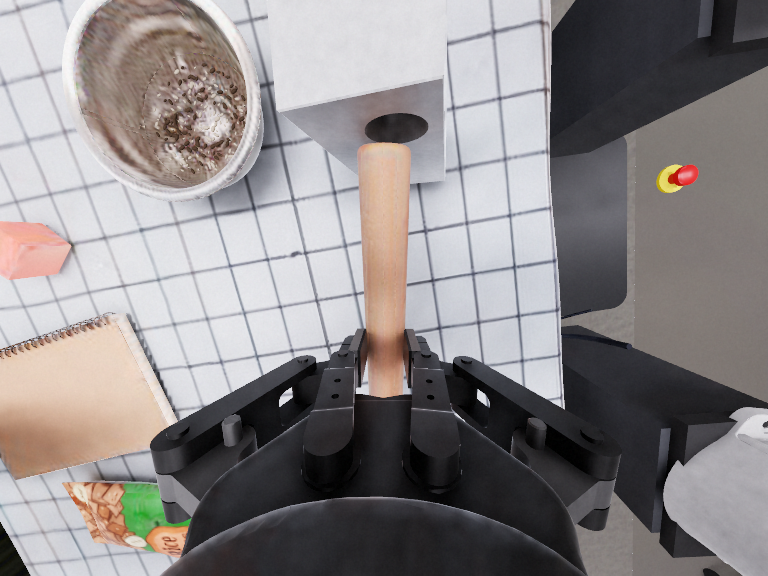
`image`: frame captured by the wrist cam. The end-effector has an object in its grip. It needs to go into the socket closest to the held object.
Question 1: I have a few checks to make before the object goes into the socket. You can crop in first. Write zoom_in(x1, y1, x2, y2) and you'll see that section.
zoom_in(200, 50, 510, 360)
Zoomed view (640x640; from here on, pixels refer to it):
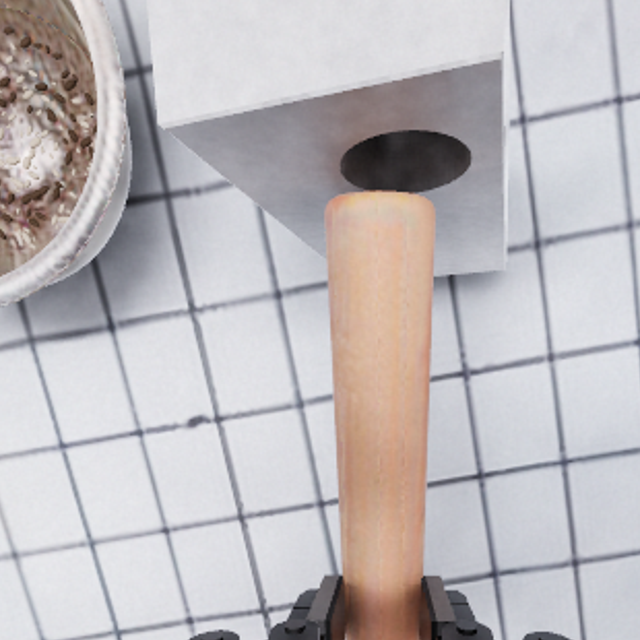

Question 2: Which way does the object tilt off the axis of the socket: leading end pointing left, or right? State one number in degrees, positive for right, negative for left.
1

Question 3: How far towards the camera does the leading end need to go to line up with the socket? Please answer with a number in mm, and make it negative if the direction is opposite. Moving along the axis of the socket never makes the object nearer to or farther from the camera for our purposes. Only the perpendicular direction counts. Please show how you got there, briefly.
Leading end at [379, 197], socket at [404, 166]
Gap along the axis ≈ 4.5 mm
Pushed straight in, it lands at [378, 177]
Its miss has a component of 9.9 px away from the camera
Scale that way ≈ 2.12 px/mm
Offset = 9.9 / 2.12 = 4.7 mm
Answer: 4.7

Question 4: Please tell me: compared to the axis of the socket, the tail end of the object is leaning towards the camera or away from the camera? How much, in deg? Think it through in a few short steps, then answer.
If it were straight, the object would be seen about 68° from end-on
It's seen about 81° from end-on
Its tail end leans 81 - 68 = 13° away from the camera, so its leading end points towards the camera
Answer: Away, 13°

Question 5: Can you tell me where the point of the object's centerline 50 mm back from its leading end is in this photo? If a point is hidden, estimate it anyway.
[380, 402]

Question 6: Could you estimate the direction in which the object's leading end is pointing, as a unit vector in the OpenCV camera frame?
[-0.01, -0.92, -0.39]

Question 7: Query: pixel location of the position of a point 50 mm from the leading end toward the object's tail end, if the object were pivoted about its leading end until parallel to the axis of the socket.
[383, 406]

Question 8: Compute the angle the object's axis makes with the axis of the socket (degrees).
13°

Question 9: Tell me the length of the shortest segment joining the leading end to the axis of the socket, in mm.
7.7 mm
